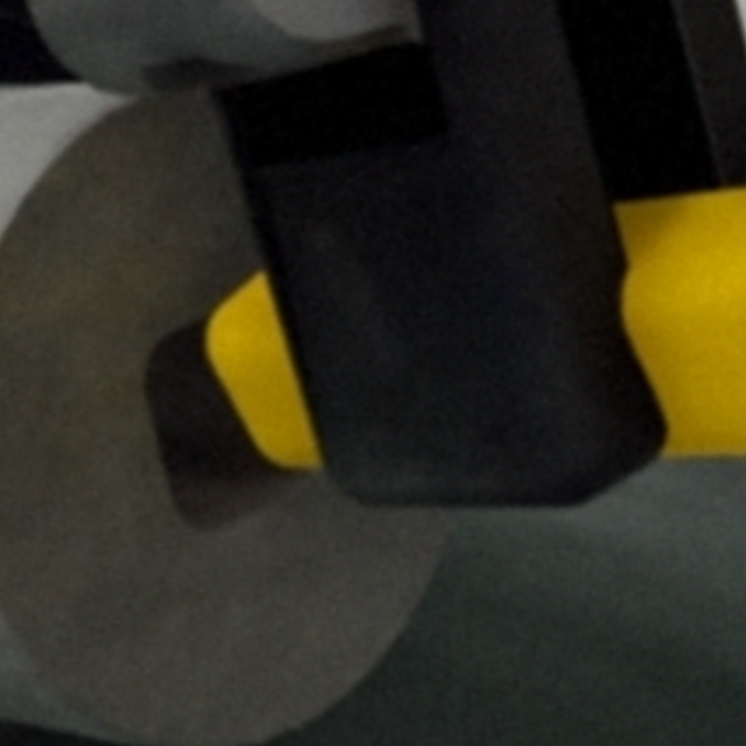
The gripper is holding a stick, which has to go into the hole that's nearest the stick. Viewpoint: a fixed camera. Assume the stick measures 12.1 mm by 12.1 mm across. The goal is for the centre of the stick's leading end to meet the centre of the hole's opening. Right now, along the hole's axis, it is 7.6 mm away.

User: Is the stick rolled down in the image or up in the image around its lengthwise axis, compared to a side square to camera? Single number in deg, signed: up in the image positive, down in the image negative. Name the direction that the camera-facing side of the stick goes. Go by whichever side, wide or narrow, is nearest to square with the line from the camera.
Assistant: -30.1
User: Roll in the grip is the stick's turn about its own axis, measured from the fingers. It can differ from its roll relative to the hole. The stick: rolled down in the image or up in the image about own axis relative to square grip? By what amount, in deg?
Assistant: Down, 13.6°
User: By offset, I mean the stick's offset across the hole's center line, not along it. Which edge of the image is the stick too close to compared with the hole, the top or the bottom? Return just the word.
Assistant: top
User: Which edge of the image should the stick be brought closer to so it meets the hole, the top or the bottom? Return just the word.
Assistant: bottom
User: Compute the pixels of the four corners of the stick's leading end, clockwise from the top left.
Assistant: [179, 331], [290, 237], [365, 379], [260, 477]
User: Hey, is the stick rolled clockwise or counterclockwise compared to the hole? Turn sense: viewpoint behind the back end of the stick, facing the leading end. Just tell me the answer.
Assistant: Counterclockwise
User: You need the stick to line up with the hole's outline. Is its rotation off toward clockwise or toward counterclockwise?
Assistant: It's off toward counterclockwise.
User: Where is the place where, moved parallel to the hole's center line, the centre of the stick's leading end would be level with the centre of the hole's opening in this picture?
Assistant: [200, 353]
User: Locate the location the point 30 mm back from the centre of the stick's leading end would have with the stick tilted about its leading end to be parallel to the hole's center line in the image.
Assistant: [624, 368]
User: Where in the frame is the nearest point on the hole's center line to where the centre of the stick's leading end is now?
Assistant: [311, 416]
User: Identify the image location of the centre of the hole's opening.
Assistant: [236, 412]
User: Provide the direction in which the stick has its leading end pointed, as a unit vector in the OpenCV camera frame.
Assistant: [-0.69, 0.07, 0.72]
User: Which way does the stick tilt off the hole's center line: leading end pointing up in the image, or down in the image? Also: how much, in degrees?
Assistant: Down, 4.1°
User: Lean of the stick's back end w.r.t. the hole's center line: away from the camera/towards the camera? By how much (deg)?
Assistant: Towards, 1.7°
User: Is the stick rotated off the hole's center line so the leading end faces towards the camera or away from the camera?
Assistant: Away
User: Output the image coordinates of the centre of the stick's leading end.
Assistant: [275, 356]
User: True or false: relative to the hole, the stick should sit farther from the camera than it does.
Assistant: True
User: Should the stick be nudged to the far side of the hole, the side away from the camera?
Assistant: Yes
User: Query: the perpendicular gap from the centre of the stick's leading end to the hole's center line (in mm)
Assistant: 5.2 mm
